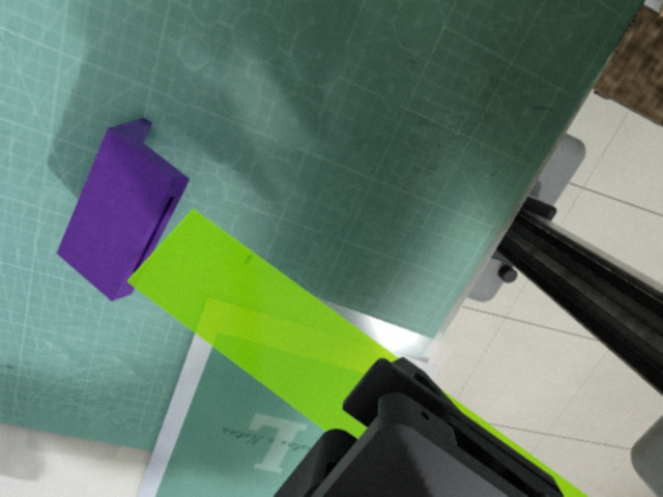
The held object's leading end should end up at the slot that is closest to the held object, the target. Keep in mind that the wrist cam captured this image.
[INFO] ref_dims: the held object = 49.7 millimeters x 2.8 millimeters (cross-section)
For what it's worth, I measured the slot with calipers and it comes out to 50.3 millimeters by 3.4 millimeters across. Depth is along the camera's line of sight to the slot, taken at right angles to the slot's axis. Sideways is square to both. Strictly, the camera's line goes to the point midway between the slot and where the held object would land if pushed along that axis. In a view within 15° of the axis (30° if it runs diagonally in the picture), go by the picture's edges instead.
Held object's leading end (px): (161, 244)
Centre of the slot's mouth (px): (152, 236)
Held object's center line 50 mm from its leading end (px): (237, 300)
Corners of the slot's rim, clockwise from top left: (170, 196), (174, 196), (136, 271), (132, 273)
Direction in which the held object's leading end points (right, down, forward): [-0.81, -0.58, 0.06]
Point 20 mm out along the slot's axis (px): (180, 258)
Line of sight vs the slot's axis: 61.4°
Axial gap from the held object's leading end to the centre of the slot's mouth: 6.7 mm
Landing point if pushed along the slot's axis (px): (152, 236)
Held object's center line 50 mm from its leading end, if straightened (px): (233, 302)

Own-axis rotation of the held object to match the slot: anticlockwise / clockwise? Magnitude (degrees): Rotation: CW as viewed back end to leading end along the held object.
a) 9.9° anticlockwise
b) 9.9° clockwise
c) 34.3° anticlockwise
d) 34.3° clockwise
c

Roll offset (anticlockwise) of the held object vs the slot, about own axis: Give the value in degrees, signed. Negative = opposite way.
-34.3

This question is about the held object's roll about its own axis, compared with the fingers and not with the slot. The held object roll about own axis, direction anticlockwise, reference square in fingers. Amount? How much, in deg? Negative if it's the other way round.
-28.8

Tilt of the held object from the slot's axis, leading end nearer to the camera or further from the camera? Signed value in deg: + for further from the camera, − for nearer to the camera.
-3.9

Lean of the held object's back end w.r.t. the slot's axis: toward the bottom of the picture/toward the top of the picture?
Up

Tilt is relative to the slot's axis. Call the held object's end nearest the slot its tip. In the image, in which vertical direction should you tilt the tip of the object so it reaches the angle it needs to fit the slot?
Up

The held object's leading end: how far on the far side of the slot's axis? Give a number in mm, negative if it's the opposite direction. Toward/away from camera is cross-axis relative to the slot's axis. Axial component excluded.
+0.1
